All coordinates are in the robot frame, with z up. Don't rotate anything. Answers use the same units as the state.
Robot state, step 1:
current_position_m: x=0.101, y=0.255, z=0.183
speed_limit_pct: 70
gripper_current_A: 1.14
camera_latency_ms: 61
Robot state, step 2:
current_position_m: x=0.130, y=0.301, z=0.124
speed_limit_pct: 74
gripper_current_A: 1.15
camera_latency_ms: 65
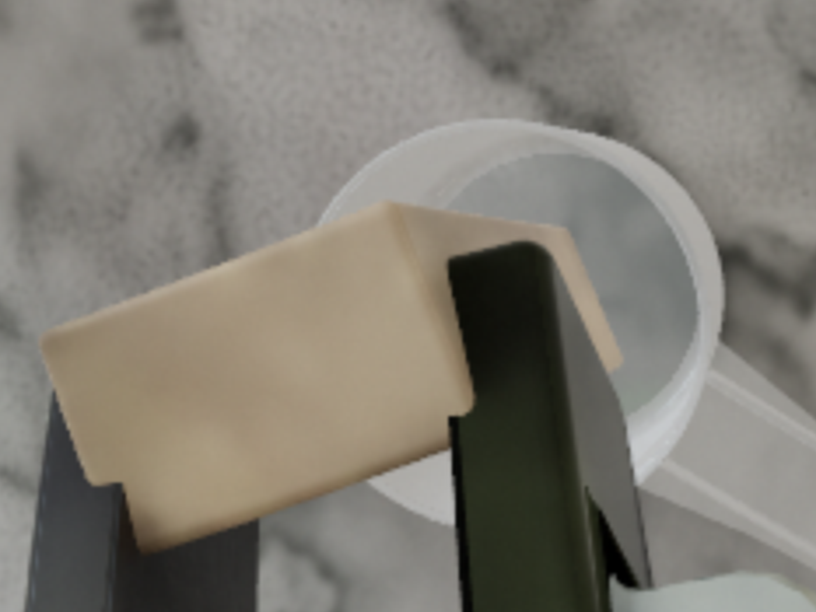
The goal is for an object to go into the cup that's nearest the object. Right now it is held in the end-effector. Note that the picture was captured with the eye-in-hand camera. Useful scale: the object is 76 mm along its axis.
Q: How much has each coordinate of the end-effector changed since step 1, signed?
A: x=0.029, y=0.046, z=-0.059
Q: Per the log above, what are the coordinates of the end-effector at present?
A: x=0.130, y=0.301, z=0.124
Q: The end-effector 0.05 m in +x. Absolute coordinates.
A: x=0.180, y=0.301, z=0.124
